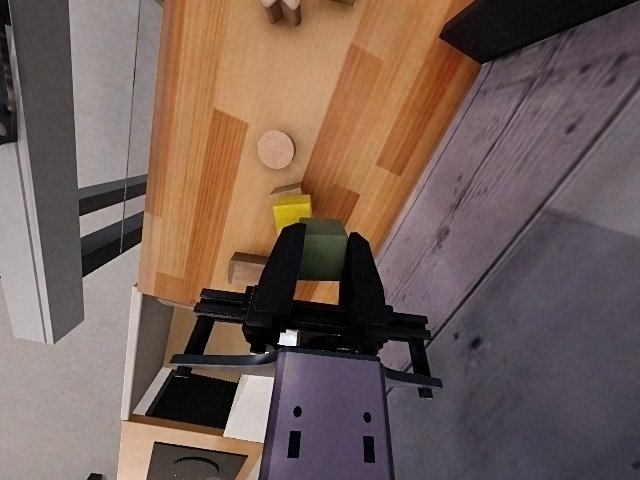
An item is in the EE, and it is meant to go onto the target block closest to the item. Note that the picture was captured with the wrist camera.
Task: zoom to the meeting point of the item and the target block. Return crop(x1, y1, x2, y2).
crop(250, 170, 390, 310)
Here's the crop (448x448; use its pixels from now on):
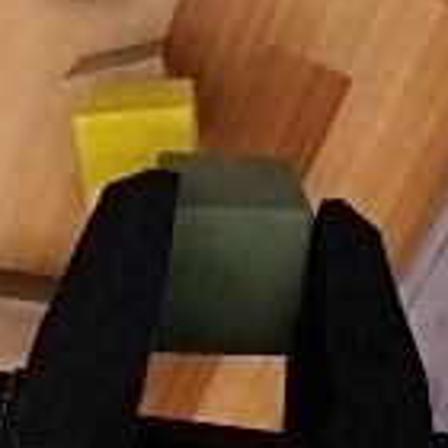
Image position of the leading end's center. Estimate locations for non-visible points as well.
(221, 219)
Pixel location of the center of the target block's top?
(140, 168)
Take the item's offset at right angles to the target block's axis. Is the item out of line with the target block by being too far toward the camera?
Yes
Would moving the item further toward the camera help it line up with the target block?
No
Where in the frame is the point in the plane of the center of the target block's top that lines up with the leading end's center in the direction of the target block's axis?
(217, 165)
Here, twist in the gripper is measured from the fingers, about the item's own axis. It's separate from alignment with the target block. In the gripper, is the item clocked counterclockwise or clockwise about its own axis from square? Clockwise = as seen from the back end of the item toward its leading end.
Counterclockwise
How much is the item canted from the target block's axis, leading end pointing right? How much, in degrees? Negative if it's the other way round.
0
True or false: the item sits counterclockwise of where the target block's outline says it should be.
False.
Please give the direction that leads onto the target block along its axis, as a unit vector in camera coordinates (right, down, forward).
[-0.04, -0.42, 0.91]
